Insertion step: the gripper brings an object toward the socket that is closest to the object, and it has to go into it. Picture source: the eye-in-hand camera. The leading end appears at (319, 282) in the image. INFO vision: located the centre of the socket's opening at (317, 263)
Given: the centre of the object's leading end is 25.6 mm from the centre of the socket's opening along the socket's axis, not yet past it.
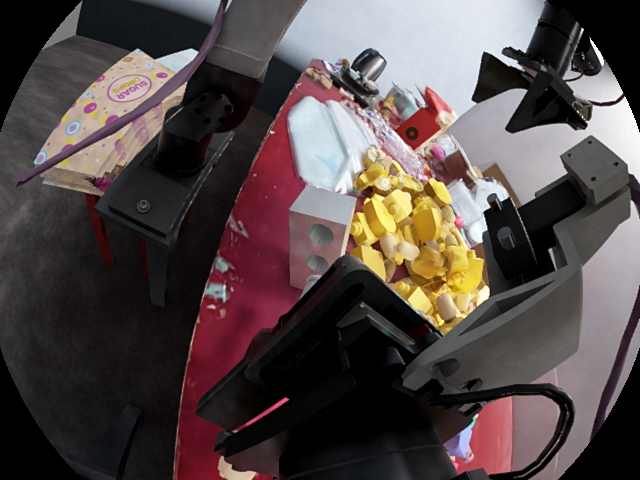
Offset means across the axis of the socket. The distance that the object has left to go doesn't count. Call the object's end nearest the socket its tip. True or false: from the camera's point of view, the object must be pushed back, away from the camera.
True

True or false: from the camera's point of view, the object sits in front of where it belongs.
True

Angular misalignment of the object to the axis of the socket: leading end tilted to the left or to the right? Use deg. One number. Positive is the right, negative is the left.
1

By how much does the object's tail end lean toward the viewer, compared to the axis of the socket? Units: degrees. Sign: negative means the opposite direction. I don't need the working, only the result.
0
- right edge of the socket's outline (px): (328, 268)
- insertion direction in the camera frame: [0.30, -0.64, 0.71]
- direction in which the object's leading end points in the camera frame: [0.31, -0.63, 0.71]
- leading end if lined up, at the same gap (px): (308, 283)
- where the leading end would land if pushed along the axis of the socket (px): (328, 262)
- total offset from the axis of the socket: 12.0 mm
